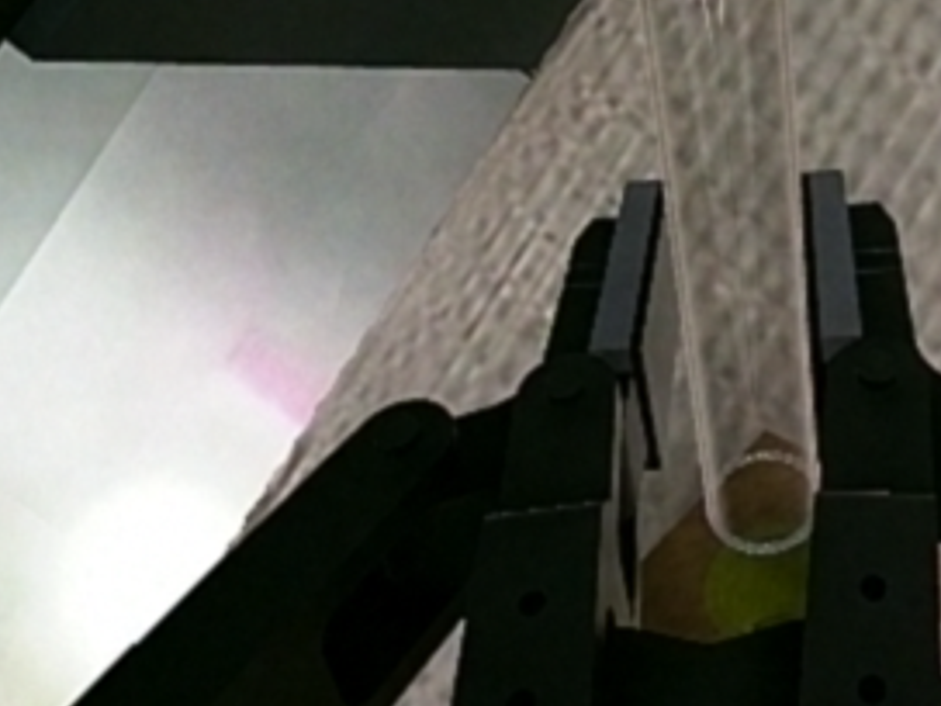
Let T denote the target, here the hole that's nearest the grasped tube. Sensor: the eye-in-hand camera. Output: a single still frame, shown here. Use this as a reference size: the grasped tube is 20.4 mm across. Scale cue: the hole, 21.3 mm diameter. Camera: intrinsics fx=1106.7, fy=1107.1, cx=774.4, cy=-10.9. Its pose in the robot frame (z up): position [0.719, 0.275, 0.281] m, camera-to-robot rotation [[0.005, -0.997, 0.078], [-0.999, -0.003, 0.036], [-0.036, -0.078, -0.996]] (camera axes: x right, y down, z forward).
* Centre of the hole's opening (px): [778, 584]
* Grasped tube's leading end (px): [764, 502]
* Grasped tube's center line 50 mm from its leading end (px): [741, 280]
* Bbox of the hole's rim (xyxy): [718, 535, 837, 639]
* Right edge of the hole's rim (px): [837, 576]
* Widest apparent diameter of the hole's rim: 119 px
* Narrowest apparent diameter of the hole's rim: 103 px
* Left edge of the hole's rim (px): [718, 592]
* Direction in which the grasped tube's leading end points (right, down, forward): [0.07, 0.89, 0.45]
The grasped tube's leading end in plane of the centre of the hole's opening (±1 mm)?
No
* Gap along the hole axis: 17.9 mm
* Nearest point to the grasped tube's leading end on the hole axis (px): [770, 510]
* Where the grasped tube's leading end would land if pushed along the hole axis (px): [772, 576]
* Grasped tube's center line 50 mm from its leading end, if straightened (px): [739, 264]
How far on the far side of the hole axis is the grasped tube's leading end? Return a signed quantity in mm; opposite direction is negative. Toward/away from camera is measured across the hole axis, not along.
+1.9
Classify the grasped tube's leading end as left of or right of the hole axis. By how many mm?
Left, 0.8 mm
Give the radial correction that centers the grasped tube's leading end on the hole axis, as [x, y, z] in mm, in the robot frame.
[-0.7, -1.0, 1.6]
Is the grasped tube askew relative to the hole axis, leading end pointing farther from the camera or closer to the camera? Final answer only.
Farther
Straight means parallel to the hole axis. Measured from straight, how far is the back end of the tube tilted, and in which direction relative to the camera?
4°, toward the camera
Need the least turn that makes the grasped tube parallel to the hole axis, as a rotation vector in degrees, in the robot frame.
[-1, 4, 1]
